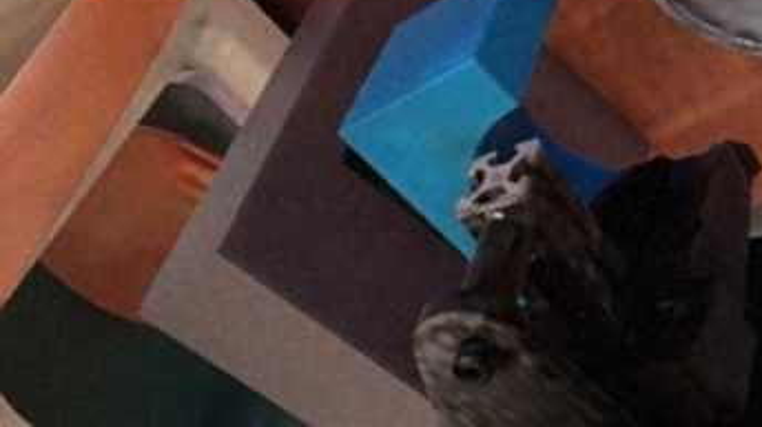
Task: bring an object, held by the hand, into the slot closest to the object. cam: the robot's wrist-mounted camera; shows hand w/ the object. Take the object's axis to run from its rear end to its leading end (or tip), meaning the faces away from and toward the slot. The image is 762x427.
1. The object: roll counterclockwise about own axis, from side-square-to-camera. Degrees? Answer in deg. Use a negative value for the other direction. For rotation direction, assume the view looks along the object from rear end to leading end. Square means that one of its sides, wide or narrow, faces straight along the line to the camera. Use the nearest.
32
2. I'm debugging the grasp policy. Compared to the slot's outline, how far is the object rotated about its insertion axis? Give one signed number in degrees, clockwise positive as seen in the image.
2°
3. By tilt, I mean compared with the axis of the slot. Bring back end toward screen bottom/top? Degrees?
Toward screen top, 7°
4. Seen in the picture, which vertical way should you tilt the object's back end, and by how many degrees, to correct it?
Up, 7°
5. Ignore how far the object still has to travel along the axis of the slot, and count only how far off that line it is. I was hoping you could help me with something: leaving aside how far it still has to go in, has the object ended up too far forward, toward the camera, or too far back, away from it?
forward
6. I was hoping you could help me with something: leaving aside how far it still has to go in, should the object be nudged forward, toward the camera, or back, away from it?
back
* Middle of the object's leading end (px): [485, 196]
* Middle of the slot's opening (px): [475, 201]
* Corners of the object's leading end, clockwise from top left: [394, 25], [602, 244], [574, 362], [334, 133]
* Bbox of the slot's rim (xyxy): [341, 65, 583, 337]
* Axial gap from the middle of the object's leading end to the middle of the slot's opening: 27 mm
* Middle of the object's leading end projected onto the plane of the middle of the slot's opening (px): [384, 261]
